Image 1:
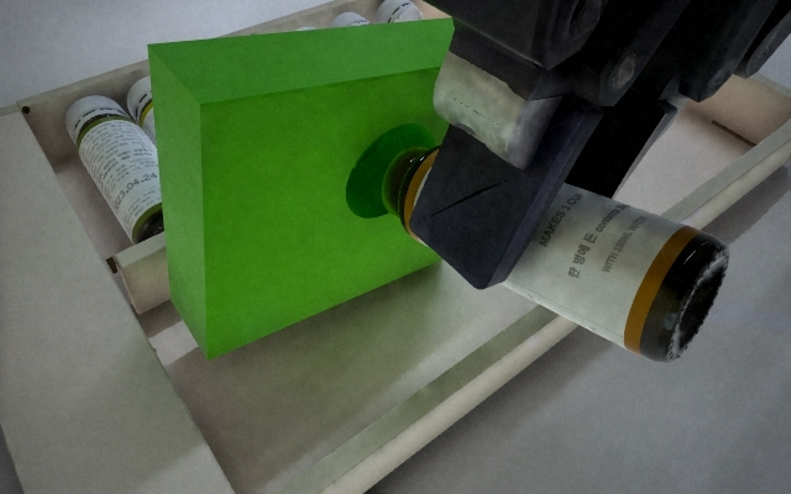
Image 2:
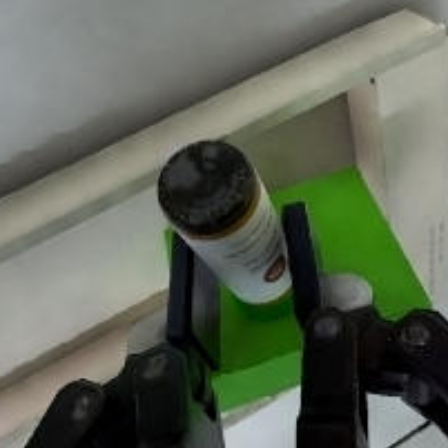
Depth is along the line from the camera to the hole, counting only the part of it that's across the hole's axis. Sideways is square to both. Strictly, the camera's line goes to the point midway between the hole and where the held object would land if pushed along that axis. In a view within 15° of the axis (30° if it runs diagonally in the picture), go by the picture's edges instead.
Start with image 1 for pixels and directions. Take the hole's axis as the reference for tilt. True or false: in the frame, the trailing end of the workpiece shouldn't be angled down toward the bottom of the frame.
False
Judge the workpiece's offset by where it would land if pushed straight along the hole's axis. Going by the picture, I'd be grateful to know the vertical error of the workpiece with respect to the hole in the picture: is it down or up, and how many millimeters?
Up, 1.2 mm
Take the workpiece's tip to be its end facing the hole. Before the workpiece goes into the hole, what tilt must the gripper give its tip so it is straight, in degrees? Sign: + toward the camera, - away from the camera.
+8.4°
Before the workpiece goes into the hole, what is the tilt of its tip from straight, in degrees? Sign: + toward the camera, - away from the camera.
-8.4°
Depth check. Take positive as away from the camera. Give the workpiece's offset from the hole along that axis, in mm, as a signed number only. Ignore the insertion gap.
-2.8
